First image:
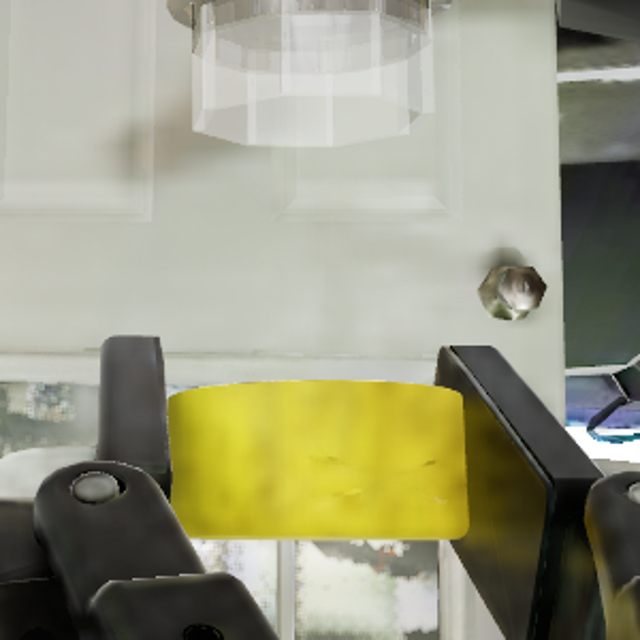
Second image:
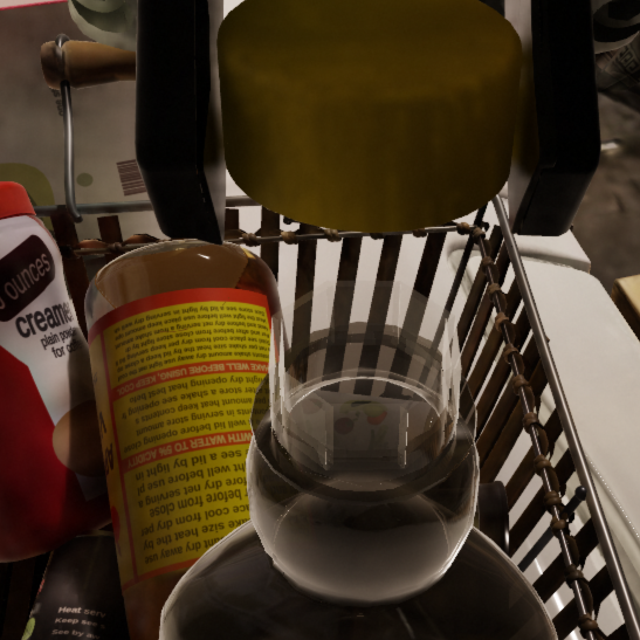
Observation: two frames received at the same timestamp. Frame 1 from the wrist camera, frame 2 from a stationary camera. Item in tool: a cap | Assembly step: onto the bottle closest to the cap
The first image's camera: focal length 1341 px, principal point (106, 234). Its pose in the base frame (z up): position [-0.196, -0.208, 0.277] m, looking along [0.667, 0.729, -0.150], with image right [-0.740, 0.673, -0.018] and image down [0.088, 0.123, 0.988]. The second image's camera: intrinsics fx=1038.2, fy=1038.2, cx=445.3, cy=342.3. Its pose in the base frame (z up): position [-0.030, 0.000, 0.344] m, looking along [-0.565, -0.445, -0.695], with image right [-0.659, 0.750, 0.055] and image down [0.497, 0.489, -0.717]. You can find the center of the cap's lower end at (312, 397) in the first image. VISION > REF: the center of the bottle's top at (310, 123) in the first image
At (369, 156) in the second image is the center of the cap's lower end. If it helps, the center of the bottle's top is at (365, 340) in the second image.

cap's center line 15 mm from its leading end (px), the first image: (316, 528)
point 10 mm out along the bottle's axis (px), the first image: (310, 205)
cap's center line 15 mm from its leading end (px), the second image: (371, 37)
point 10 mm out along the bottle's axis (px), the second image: (365, 288)
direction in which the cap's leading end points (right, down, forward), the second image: [-0.06, 0.77, 0.63]
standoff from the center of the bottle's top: 32.8 mm
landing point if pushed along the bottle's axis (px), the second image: (368, 348)
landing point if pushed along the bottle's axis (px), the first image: (310, 126)
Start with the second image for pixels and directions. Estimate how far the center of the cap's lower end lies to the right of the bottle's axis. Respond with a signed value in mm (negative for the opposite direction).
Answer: +0.4
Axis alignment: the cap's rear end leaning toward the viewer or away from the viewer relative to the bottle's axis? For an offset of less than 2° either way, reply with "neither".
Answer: away
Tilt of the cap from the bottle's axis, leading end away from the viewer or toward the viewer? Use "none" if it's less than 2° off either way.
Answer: toward
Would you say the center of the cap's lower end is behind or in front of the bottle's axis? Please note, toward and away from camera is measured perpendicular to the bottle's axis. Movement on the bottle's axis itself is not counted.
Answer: in front
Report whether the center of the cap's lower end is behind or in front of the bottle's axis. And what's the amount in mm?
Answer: in front, 1.6 mm
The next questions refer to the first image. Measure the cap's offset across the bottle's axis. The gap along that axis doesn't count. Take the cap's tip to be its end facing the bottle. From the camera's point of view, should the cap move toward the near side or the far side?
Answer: Toward the near side.
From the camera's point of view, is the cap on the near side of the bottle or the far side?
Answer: The far side.
